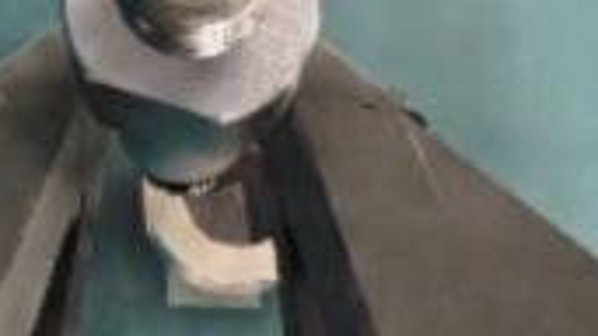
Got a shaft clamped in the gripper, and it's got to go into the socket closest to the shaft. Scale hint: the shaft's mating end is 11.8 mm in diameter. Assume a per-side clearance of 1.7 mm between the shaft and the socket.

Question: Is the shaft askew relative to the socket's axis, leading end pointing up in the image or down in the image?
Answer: up
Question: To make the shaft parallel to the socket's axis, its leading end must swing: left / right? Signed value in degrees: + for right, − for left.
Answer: -0.3
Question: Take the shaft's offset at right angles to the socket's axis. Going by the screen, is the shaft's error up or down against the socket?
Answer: The error is up on the screen.
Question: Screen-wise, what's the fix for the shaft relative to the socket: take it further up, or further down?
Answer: Take it further down on the screen.
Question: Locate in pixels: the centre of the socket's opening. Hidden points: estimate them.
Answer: [240, 187]
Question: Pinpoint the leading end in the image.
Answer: [182, 152]
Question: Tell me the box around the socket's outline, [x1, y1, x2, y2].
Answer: [181, 129, 299, 246]
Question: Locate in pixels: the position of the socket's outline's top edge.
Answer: [241, 129]
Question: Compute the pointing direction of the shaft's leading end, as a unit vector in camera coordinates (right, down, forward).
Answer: [-0.08, 0.29, 0.95]
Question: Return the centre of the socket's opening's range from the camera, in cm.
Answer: 14.8 cm
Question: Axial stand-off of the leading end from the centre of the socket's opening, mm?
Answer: Hard to tell from nearly end-on: roughly 0 to 10 mm. A look from the side would settle it.
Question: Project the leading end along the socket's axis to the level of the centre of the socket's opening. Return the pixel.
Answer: [181, 168]
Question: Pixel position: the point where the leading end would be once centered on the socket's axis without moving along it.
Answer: [245, 172]
